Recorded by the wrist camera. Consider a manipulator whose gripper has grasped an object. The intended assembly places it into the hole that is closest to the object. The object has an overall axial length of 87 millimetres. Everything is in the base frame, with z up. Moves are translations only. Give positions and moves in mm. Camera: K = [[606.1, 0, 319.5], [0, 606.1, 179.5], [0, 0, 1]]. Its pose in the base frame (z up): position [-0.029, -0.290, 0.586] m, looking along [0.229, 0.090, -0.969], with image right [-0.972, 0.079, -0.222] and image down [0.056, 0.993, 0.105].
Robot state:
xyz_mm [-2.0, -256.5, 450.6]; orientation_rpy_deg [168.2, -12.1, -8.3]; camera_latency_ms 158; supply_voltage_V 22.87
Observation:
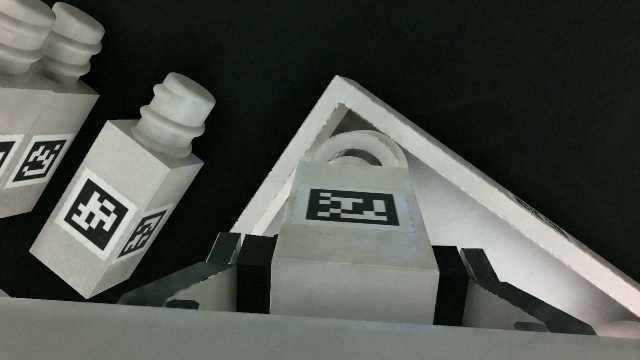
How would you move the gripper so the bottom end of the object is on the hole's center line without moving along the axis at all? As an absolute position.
[-3.6, -256.1, 450.6]
